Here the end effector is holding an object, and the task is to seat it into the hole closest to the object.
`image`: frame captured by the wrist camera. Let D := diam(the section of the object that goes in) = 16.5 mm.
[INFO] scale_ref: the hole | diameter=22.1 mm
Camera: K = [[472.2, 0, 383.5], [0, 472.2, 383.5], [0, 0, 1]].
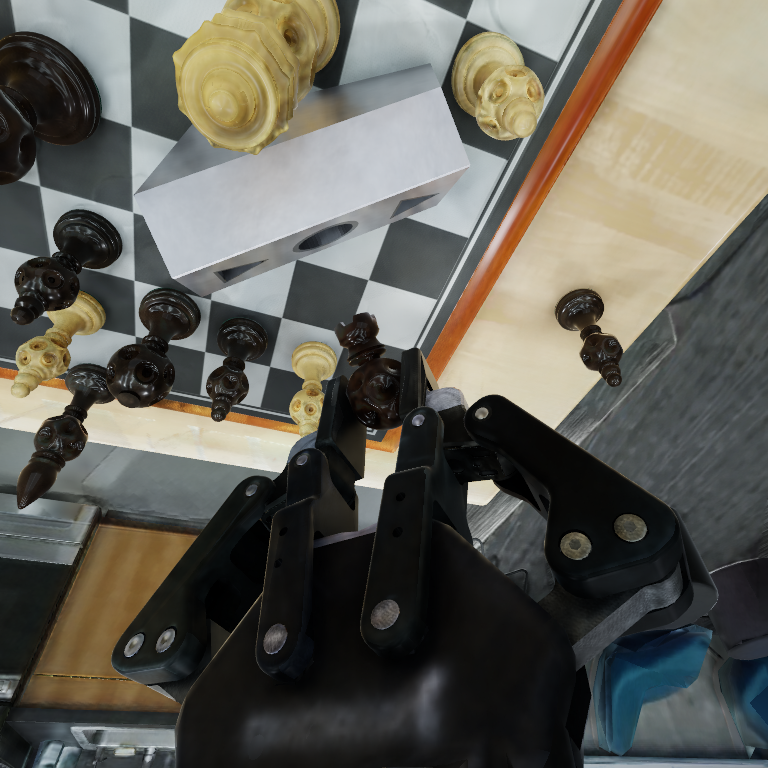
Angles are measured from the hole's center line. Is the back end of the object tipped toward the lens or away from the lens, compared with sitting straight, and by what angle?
Toward the lens, 15°
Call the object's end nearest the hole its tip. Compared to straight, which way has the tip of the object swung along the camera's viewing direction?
Away from the camera
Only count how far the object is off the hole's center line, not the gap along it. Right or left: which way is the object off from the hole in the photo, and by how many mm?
Left, 3 mm
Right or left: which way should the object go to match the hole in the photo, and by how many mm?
Right, 3 mm
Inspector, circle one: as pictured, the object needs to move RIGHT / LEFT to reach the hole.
Right
